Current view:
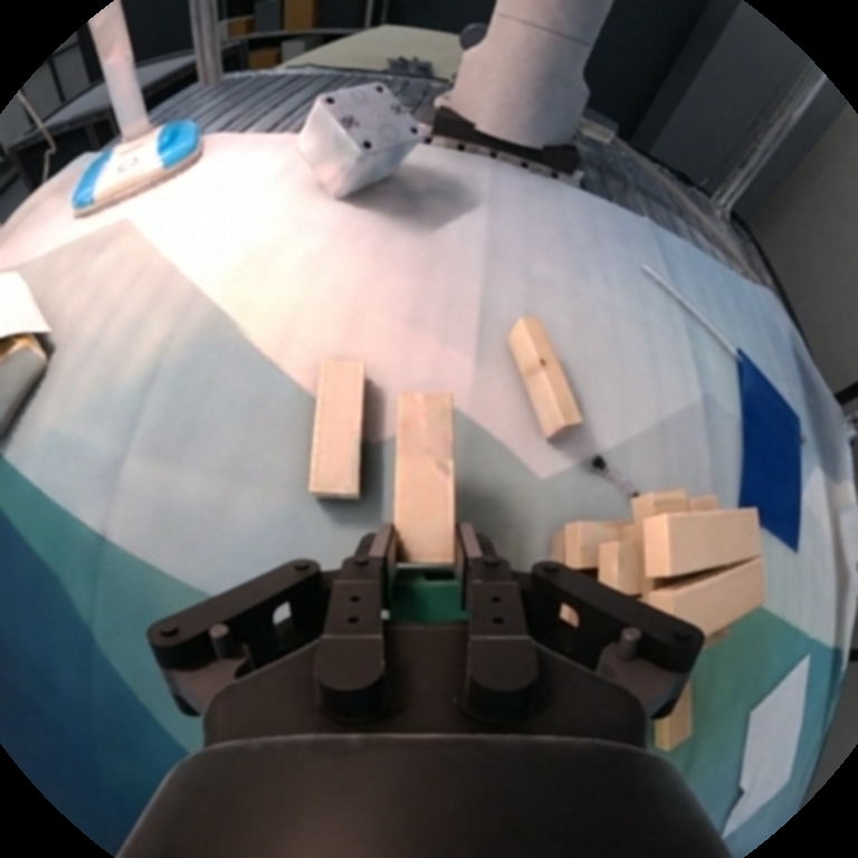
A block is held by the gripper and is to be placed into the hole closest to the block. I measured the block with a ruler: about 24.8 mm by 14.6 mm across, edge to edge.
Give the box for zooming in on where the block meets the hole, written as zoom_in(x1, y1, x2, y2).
zoom_in(280, 380, 540, 640)
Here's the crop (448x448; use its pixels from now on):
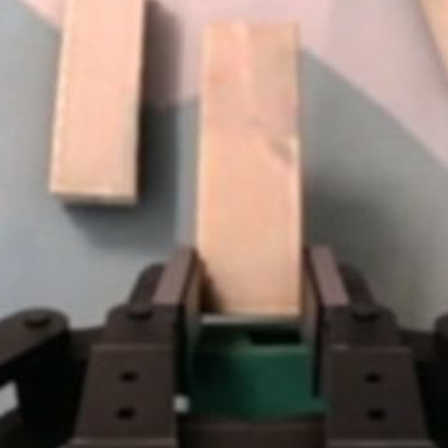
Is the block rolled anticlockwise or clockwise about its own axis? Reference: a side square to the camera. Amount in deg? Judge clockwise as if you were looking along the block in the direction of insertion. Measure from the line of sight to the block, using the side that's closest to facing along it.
4.6° clockwise
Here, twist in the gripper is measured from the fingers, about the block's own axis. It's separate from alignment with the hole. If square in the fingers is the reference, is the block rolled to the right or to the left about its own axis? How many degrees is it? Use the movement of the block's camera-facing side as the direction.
4.5° left
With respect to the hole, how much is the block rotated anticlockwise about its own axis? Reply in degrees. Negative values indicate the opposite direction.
-13.3
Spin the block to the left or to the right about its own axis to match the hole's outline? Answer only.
right
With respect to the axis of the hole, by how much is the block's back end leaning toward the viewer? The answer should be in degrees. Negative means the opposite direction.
-11.4
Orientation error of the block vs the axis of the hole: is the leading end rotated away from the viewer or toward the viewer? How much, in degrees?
11.4° toward
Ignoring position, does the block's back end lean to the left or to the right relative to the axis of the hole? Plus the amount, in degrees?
1.2° left
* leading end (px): (250, 315)
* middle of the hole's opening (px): (301, 336)
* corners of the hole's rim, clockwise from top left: (243, 330), (343, 327), (362, 341), (253, 346)
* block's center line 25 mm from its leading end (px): (251, 215)
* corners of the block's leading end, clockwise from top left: (194, 314), (204, 314), (301, 315), (301, 315)
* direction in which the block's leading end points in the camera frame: [-0.01, 0.94, -0.35]
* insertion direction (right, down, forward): [-0.02, 0.99, -0.16]
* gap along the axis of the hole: 5 mm
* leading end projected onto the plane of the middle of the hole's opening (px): (249, 334)
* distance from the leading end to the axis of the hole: 12 mm
